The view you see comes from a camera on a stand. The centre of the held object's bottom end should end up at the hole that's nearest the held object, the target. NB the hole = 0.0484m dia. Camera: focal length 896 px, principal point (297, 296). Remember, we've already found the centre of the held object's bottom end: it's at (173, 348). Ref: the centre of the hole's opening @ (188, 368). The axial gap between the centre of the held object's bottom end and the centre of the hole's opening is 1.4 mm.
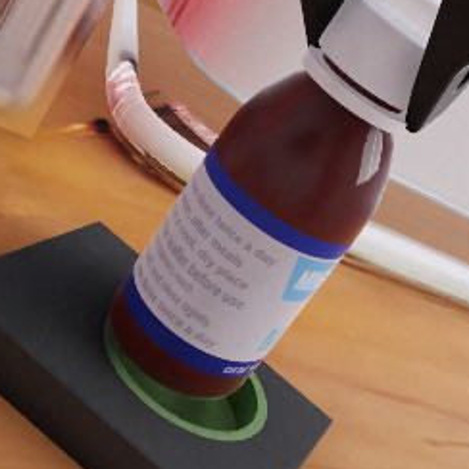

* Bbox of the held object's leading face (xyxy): [106, 297, 235, 403]
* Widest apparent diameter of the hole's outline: 166 px
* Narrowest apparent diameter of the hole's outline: 87 px
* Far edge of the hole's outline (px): (211, 335)
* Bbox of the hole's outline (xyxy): [114, 310, 257, 431]
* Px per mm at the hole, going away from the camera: 1.8
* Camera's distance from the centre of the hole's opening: 26.5 cm
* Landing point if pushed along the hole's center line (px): (170, 351)
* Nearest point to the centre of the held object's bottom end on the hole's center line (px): (191, 364)
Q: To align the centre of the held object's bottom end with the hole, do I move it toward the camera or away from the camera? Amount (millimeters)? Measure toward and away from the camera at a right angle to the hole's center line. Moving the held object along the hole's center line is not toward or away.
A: Toward, 2 mm
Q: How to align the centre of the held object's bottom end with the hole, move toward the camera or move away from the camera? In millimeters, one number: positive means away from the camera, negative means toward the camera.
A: -2
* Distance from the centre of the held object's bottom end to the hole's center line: 7 mm
